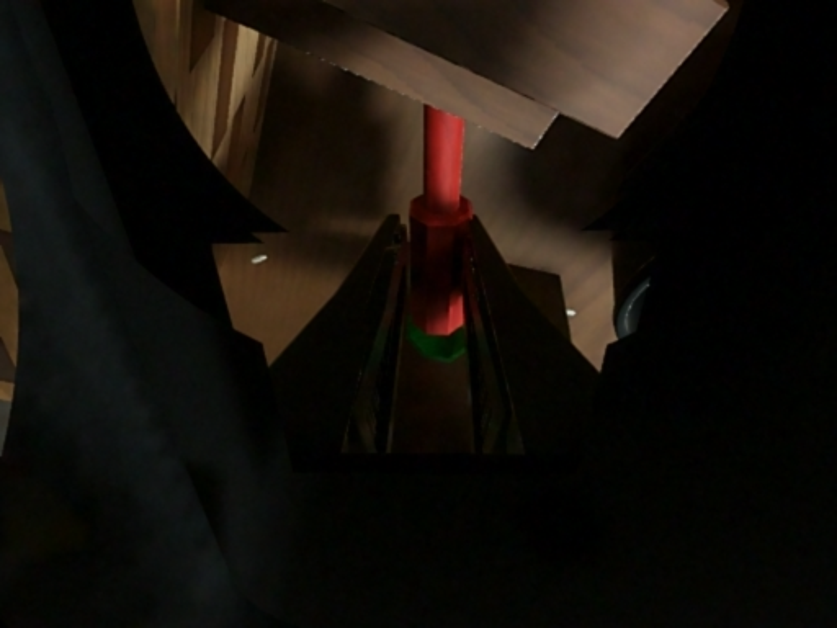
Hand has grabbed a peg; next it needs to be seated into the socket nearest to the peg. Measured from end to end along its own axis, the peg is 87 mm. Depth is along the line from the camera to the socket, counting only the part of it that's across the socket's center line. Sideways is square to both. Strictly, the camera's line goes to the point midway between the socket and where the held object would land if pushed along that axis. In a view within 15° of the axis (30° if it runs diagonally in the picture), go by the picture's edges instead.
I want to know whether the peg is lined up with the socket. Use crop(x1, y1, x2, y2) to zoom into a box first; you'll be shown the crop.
crop(320, 180, 560, 420)
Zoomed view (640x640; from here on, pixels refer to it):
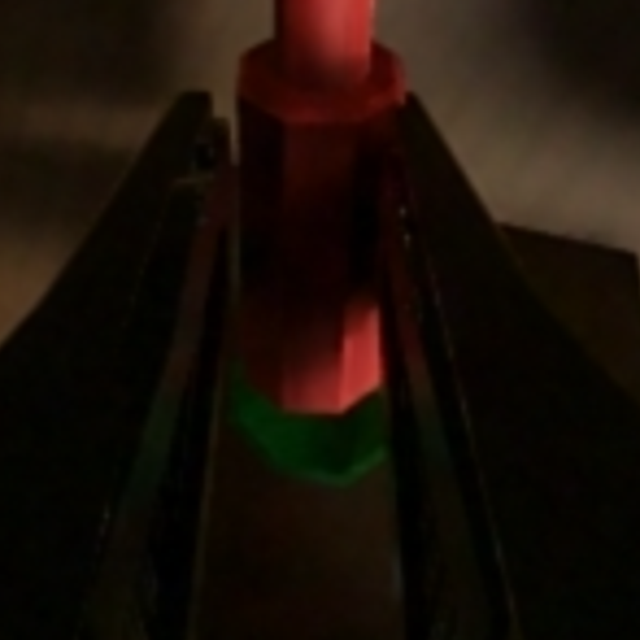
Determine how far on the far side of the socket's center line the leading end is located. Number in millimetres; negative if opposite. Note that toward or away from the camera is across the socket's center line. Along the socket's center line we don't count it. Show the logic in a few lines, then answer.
Leading end at [310, 367], socket at [312, 407]
Gap along the axis ≈ 7.1 mm
Pushed straight in, it lands at [291, 404]
Its miss has a component of 6.8 px nearer to the camera
Scale that way ≈ 7.27 px/mm
Offset = 6.8 / 7.27 = 0.9 mm
So: -0.9
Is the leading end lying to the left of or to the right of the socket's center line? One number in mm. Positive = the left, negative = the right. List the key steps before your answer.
Leading end at [310, 367], socket at [312, 407]
Gap along the axis ≈ 7.1 mm
Pushed straight in, it lands at [291, 404]
Its miss has a component of 19.6 px to the left
Scale that way ≈ 9.24 px/mm
Offset = 19.6 / 9.24 = 2.1 mm
So: 2.1
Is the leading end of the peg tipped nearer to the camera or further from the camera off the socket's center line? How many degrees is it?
nearer, 2°
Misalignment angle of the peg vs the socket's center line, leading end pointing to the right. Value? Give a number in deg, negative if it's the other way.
17
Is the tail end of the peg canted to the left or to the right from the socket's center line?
left
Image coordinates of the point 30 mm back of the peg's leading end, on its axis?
[318, 126]
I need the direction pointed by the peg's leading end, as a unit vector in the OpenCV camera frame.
[0.00, 0.71, 0.71]
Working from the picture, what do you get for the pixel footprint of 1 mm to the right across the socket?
9.2
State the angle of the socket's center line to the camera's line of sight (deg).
38°
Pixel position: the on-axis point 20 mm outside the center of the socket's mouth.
[371, 293]
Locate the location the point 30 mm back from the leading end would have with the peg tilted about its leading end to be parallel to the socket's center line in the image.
[409, 166]
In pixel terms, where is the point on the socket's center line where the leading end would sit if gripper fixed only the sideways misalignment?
[331, 370]
